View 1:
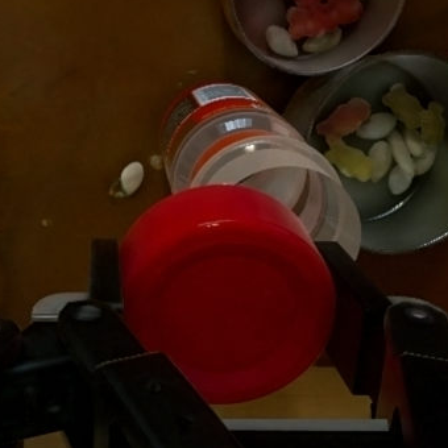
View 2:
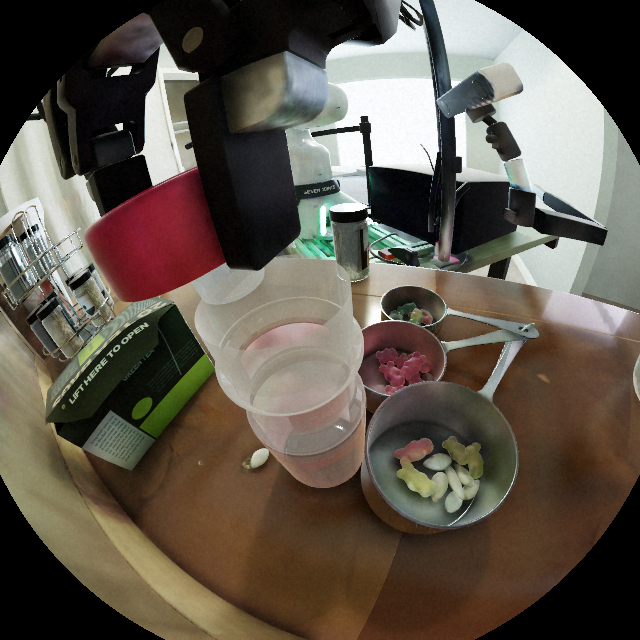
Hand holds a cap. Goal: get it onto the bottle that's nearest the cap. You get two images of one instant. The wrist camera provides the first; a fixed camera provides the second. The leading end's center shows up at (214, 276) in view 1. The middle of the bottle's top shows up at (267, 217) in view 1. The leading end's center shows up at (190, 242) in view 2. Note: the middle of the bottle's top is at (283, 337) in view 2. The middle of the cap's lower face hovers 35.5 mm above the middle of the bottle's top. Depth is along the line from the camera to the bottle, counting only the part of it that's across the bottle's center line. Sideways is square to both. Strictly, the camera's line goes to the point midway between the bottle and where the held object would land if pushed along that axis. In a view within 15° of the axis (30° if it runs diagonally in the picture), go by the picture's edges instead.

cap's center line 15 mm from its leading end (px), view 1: (223, 309)
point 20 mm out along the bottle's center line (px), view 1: (283, 243)
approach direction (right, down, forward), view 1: [-0.01, -0.30, 0.96]
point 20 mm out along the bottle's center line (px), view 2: (267, 285)
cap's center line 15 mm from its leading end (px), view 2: (170, 197)
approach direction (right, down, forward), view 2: [0.13, 0.76, 0.64]
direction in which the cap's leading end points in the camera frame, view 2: [0.16, 0.71, 0.69]
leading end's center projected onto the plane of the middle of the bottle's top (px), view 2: (228, 332)
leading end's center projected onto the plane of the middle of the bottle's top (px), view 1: (196, 225)
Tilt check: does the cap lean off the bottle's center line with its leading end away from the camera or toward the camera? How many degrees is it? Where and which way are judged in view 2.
away, 3°
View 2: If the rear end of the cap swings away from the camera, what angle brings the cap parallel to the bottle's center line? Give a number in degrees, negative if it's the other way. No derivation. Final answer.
3
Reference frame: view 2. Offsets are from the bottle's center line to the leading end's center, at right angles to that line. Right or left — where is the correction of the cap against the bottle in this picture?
Right
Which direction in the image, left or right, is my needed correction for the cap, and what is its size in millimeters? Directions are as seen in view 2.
Right, 17 mm
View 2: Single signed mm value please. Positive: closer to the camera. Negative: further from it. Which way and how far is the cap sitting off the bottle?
-15
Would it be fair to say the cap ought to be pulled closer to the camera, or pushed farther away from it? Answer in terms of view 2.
pulled
